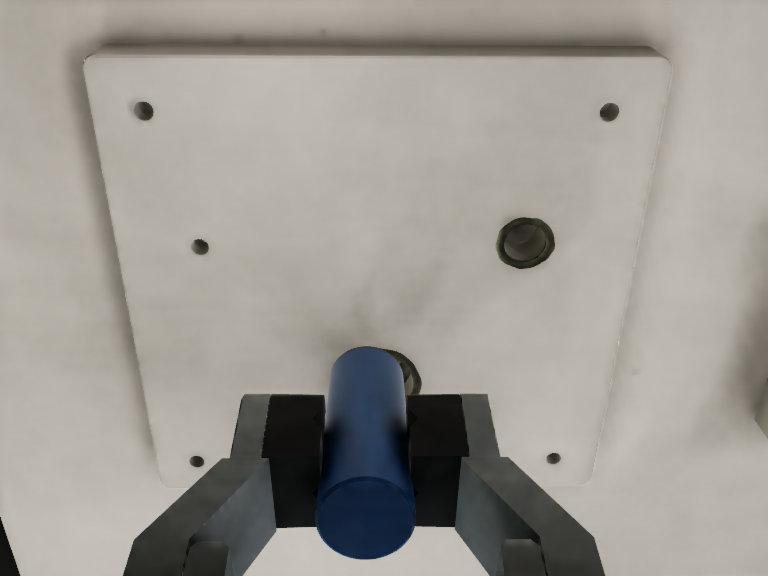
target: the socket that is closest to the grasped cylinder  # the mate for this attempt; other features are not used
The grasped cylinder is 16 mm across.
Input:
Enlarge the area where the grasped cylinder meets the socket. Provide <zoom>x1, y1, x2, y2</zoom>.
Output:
<zoom>190, 150, 610, 570</zoom>
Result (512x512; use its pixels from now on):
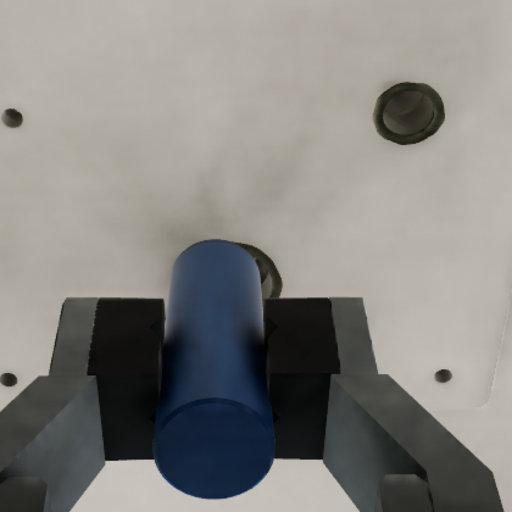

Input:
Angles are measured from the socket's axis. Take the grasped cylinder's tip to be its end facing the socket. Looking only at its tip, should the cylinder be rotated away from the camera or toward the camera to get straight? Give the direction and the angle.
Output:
Toward the camera, 10°

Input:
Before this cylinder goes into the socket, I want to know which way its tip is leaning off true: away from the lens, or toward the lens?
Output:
Away from the lens

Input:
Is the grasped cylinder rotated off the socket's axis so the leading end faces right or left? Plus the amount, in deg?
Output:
0°

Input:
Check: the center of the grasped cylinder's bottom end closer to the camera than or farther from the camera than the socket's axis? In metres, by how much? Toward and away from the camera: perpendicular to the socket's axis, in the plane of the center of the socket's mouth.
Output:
closer, 0.010 m

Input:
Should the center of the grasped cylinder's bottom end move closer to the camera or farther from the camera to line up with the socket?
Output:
farther
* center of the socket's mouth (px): (226, 287)
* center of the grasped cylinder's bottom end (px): (215, 278)
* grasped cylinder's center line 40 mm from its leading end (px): (214, 411)
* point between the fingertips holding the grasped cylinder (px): (214, 322)
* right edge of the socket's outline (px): (272, 286)
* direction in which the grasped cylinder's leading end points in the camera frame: [-0.02, -0.35, 0.94]
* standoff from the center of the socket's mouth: 0.011 m
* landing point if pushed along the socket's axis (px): (215, 243)
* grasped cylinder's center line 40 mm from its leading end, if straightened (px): (216, 450)
